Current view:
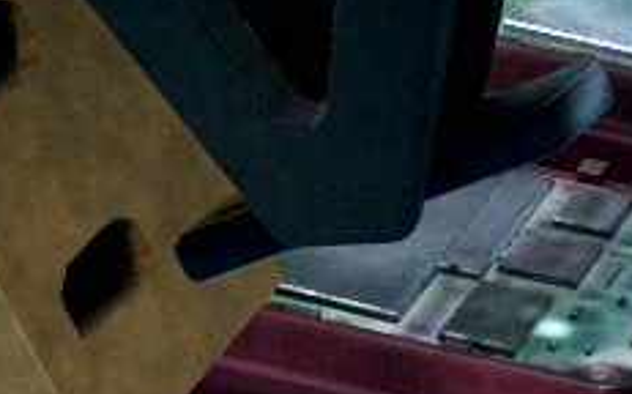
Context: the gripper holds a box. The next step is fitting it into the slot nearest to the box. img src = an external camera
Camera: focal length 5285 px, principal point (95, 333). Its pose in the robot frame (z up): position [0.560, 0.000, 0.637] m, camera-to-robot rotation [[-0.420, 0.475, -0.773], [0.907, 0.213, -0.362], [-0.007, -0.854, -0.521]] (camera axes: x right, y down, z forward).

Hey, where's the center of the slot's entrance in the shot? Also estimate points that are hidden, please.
(108, 277)
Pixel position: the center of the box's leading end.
(206, 242)
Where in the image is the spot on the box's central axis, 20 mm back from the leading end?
(366, 182)
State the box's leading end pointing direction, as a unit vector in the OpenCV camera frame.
[-0.80, 0.29, 0.52]
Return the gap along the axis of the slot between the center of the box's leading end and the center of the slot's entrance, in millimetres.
13.2
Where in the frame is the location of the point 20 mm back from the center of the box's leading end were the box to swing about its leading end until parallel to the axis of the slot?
(363, 191)
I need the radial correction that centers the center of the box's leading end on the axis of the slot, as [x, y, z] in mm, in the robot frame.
[-0.1, 0.2, -0.3]
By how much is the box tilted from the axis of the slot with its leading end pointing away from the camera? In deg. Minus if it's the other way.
-3
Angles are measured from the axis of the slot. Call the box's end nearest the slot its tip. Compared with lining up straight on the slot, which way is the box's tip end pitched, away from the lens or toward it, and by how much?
Toward the lens, 3°
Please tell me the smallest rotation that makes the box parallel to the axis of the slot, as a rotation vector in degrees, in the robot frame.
[-1, 2, -3]
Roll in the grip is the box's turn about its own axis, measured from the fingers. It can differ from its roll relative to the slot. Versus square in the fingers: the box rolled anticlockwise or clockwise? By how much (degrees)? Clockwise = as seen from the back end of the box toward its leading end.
7° clockwise
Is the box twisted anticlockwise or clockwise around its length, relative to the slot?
clockwise
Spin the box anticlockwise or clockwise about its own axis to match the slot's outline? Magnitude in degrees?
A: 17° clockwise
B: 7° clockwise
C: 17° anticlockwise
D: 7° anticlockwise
D
